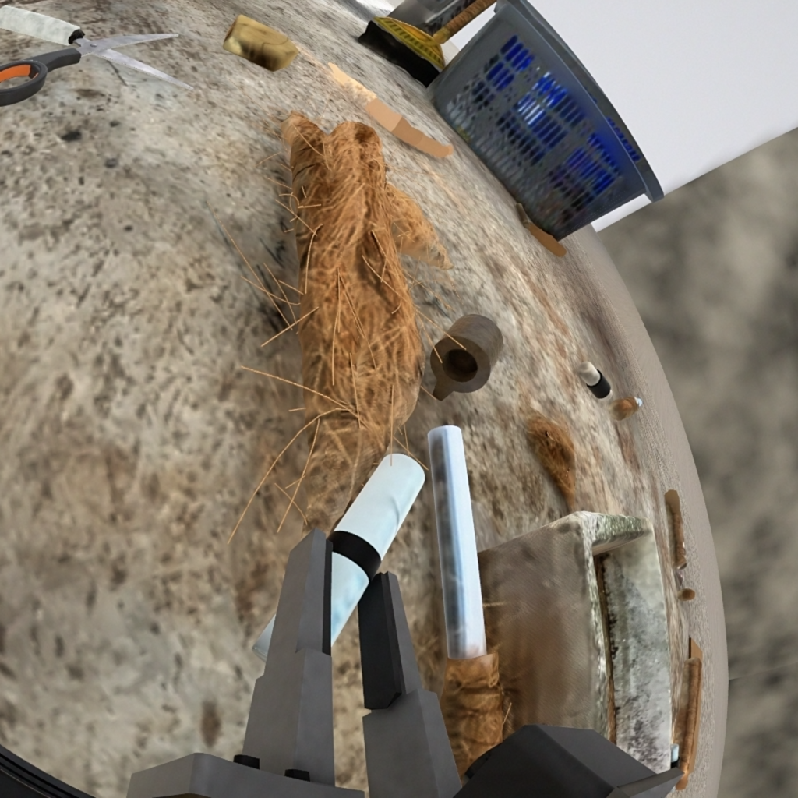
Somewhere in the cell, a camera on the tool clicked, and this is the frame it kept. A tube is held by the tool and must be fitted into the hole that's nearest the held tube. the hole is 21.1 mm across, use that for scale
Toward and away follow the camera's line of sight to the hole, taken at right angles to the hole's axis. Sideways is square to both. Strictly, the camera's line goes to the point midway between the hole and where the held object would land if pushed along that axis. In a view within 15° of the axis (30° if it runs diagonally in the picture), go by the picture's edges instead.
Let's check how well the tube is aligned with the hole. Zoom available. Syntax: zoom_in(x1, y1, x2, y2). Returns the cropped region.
zoom_in(230, 250, 620, 640)
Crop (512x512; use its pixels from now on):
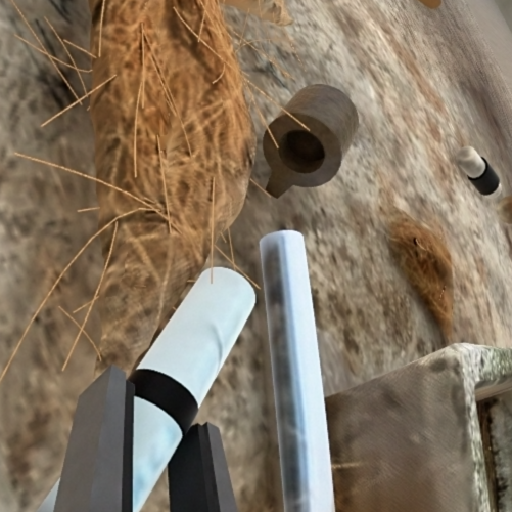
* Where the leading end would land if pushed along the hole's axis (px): [308, 161]
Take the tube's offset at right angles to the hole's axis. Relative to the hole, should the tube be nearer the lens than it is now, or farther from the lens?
Nearer
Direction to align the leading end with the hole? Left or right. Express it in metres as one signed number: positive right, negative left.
-0.0047
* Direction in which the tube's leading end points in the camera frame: [0.39, -0.51, 0.77]
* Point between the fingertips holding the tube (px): [150, 416]
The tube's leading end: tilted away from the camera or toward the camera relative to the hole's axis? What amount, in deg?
Away, 1 degree
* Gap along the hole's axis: 0.0865 m
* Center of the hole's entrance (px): [301, 151]
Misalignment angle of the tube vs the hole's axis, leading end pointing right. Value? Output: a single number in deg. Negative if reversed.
-1
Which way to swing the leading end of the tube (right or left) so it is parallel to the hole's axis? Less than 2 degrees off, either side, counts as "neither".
neither
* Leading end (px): [227, 290]
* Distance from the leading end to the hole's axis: 0.0051 m
